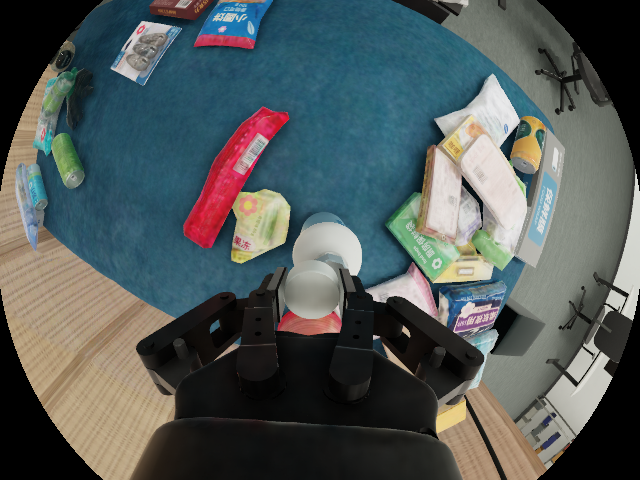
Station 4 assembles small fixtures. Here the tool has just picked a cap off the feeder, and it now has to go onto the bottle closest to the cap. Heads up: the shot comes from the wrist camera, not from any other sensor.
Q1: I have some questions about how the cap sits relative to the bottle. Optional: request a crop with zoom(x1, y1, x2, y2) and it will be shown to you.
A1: zoom(260, 210, 400, 350)
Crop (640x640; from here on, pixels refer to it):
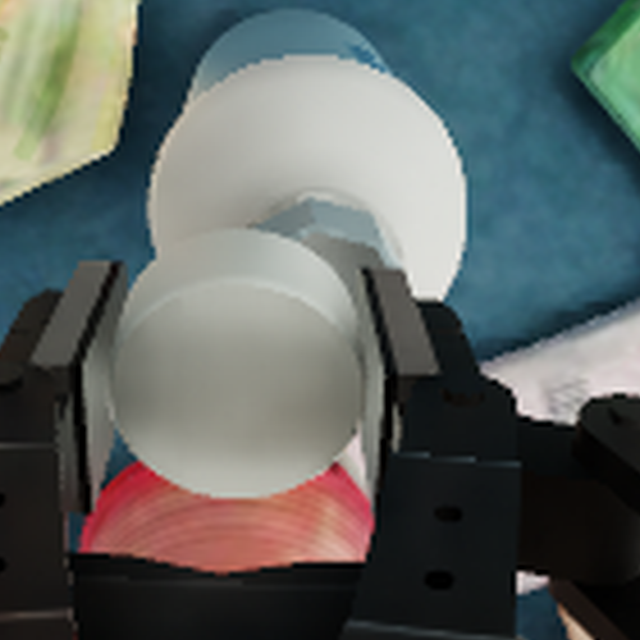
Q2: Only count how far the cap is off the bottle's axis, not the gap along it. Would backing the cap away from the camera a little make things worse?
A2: No
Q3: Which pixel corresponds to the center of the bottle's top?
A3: [323, 307]
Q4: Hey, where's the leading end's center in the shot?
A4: [238, 340]
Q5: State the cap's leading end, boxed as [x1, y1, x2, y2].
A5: [119, 229, 358, 439]
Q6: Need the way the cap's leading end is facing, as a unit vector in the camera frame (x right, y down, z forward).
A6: [-0.02, -0.28, 0.96]
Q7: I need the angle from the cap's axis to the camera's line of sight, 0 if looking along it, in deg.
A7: 28°
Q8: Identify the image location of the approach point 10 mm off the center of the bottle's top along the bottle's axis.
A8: [327, 333]
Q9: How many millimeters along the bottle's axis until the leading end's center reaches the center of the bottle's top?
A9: 19.0 mm
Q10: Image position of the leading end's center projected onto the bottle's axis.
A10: [331, 359]
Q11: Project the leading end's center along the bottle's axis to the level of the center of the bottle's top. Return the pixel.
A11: [240, 290]
